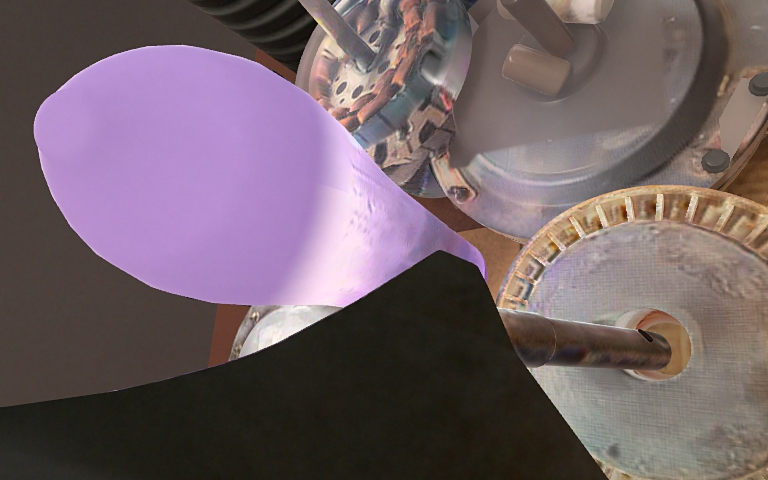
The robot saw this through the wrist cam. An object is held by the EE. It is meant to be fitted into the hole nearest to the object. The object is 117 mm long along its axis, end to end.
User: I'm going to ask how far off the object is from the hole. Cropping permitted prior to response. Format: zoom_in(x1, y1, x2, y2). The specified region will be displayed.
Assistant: zoom_in(550, 290, 740, 480)
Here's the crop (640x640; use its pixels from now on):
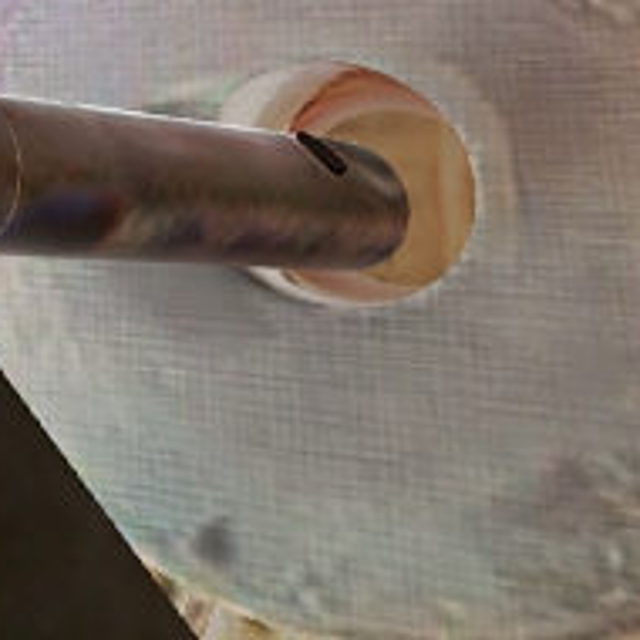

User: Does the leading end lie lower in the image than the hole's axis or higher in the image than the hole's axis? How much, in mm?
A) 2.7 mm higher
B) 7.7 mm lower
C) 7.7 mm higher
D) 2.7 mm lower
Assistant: D

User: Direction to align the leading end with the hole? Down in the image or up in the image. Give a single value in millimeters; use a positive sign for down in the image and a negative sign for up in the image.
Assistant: -2.7

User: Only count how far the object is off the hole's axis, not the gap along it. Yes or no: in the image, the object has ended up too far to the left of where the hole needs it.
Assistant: No

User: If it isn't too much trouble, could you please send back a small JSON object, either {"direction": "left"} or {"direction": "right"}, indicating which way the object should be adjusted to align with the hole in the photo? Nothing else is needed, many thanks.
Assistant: {"direction": "left"}

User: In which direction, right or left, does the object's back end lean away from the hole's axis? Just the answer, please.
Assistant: Left

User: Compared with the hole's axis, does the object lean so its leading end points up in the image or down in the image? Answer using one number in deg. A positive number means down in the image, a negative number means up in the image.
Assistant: 2.0

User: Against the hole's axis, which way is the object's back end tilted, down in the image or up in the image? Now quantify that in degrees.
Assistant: 2.0° up

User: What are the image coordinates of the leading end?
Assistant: [342, 205]

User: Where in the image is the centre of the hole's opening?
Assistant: [330, 182]

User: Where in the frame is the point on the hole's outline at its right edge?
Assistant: [476, 179]

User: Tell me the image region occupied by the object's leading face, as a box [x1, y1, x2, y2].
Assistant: [277, 140, 411, 271]

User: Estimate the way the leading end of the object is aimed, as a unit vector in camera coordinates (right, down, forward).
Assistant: [0.82, 0.18, 0.55]

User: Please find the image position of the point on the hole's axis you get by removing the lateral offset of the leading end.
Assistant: [324, 180]

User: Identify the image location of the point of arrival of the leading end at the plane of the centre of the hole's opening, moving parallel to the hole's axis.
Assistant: [347, 206]
